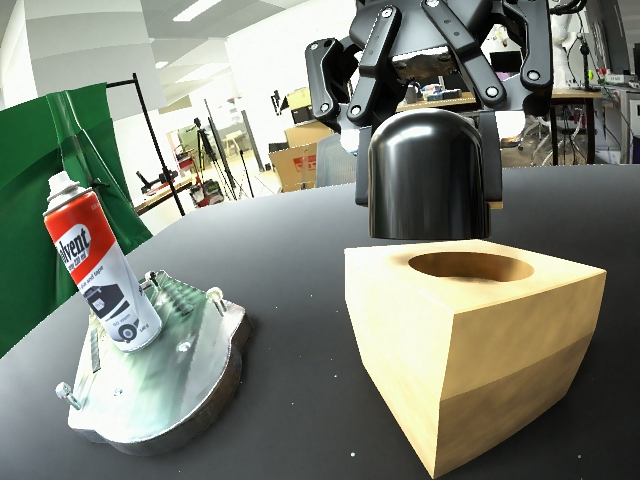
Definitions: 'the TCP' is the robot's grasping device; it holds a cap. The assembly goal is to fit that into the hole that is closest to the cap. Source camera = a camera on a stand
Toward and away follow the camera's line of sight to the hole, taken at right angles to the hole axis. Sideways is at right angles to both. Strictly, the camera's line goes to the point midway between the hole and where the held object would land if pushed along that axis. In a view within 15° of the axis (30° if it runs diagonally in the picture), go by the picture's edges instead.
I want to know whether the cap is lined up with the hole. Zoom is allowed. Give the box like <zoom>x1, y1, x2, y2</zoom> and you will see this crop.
<zoom>230, 0, 620, 390</zoom>
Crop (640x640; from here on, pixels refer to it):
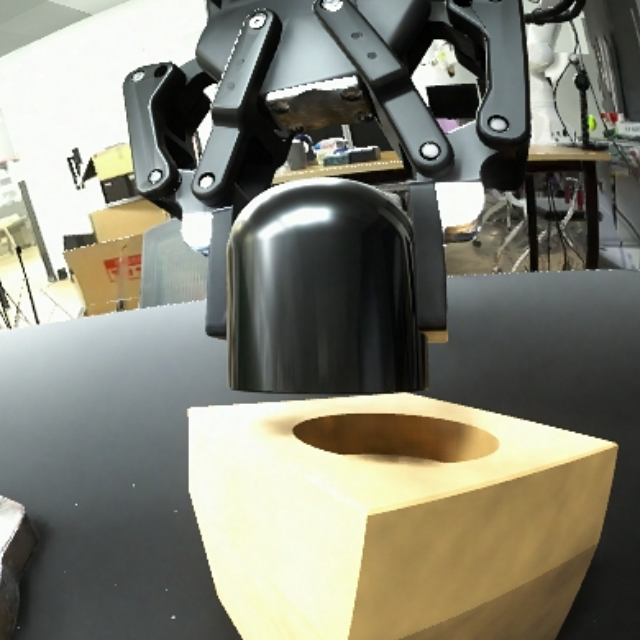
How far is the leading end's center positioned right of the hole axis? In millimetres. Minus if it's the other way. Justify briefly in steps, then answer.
Leading end at [327, 387], hole at [396, 433]
Gap along the axis ≈ 10.9 mm
Pushed straight in, it lands at [326, 428]
Its miss has a component of 70.5 px left
Scale that way ≈ 3.76 px/mm
Offset = 70.5 / 3.76 = 18.8 mm
Answer: -18.8
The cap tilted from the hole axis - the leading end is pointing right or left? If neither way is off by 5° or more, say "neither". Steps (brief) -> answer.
Leading end at [327, 387]
50 mm back along its center line: [319, 199]
If it were straight, that would be at [324, 195]
The difference has a component of 6.2 px left
At about 3.74 px/mm, that's 6.2 / 3.74 = 1.7 mm
Its back end leans asin(1.7 / 50) = 2° that way, so its leading end points right
Answer: neither
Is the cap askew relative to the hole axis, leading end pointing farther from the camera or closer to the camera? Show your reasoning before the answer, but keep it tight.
If it were straight, the cap would be seen about 82° from end-on
It's seen about 87° from end-on
Its back end leans 87 - 82 = 5° farther from the camera, so its leading end points closer to the camera
Answer: closer
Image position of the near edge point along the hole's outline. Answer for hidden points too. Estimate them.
[403, 463]
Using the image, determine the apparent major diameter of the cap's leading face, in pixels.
202 px
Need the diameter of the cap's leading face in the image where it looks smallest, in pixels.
13 px
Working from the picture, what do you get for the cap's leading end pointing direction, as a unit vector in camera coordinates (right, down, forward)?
[0.02, 1.00, 0.07]
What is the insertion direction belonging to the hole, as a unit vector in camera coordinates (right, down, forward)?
[0.02, 0.99, 0.15]
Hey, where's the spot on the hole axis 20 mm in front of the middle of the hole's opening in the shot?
[400, 354]
